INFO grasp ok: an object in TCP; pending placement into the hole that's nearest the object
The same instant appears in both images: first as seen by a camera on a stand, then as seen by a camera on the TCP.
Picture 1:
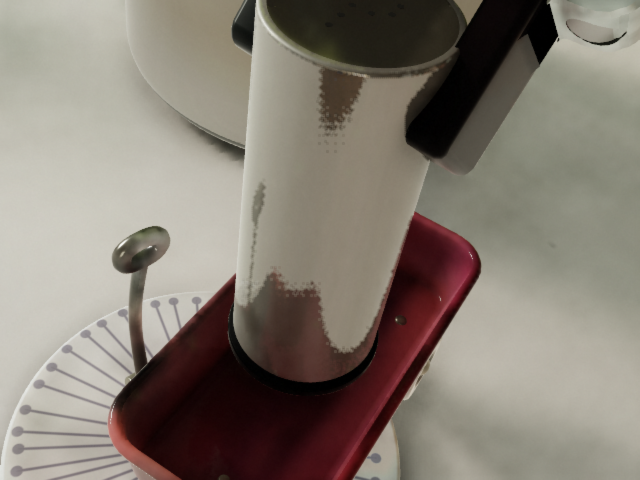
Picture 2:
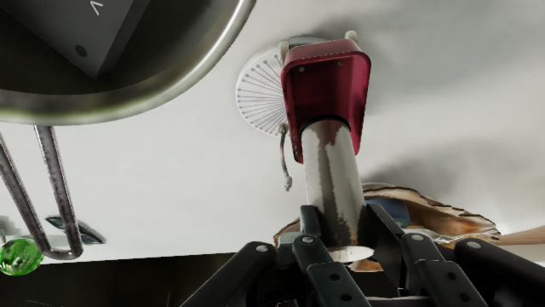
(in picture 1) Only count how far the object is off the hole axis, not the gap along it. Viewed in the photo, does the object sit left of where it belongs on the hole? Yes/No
Yes

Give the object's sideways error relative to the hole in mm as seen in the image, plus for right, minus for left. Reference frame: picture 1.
-4 mm

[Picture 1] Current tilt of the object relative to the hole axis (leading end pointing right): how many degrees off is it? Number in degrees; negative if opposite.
1

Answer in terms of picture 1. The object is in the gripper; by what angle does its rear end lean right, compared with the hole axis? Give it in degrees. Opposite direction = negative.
-1

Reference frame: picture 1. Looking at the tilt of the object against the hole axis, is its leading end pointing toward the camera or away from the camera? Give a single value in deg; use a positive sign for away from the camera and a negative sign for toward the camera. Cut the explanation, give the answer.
1

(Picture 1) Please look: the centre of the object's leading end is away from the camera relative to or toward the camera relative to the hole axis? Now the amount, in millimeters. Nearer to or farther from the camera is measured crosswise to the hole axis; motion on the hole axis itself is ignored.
toward, 5 mm

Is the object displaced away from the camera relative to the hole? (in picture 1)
No

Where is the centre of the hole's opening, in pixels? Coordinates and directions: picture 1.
(319, 326)

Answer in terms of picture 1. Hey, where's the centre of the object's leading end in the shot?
(302, 331)

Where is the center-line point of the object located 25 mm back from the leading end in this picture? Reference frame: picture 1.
(316, 260)

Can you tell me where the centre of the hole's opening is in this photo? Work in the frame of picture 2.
(326, 120)

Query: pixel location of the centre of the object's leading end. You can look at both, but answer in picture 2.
(324, 130)

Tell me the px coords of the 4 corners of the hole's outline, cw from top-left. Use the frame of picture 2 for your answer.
(283, 66), (369, 54), (355, 157), (297, 163)

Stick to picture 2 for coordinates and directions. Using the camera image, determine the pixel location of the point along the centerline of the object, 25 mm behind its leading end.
(329, 161)

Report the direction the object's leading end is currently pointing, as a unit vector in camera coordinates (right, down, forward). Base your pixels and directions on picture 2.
[-0.02, -0.83, 0.56]

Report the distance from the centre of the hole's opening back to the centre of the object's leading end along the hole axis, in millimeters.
3 mm

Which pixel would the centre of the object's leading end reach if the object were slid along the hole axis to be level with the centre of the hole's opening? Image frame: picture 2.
(324, 126)

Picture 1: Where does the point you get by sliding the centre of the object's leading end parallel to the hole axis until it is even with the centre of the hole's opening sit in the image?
(301, 340)

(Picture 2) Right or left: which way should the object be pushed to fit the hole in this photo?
It should be pushed to the right.

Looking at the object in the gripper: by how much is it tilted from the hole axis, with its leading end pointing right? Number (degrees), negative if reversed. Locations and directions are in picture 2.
1
